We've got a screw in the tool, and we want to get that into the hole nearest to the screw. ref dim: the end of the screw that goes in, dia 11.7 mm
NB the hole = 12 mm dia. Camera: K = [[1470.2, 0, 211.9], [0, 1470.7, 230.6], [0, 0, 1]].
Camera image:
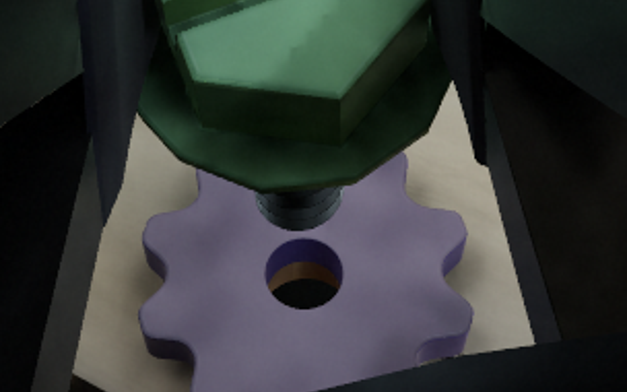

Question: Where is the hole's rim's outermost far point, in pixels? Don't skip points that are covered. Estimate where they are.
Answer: [303, 237]
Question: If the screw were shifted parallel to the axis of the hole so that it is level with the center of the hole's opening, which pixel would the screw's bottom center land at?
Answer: [296, 297]
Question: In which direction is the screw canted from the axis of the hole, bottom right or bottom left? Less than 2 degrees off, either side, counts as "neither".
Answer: neither
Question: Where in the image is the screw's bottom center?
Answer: [295, 193]
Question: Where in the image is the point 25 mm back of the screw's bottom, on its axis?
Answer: [290, 116]
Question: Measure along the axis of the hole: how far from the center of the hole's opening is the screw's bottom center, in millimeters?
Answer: 34.8 mm
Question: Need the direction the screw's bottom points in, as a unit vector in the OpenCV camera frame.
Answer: [0.08, 0.33, 0.94]
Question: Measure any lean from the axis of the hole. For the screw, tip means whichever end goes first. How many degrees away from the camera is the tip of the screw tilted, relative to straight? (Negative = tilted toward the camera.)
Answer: 6°
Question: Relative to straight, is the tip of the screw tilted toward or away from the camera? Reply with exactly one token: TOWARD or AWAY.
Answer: AWAY
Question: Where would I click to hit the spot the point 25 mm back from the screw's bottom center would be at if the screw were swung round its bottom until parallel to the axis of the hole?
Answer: [294, 95]
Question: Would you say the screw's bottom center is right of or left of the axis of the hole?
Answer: left
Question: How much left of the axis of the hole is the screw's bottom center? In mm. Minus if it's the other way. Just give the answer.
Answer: +1.1
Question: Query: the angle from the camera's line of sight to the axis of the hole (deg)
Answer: 24 degrees
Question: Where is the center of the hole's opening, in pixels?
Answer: [303, 273]
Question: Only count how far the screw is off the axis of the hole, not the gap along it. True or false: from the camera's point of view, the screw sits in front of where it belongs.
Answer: True
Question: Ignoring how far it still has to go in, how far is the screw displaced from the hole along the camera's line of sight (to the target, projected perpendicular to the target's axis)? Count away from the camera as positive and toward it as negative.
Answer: -4.1 mm
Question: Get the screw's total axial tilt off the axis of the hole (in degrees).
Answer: 6 degrees
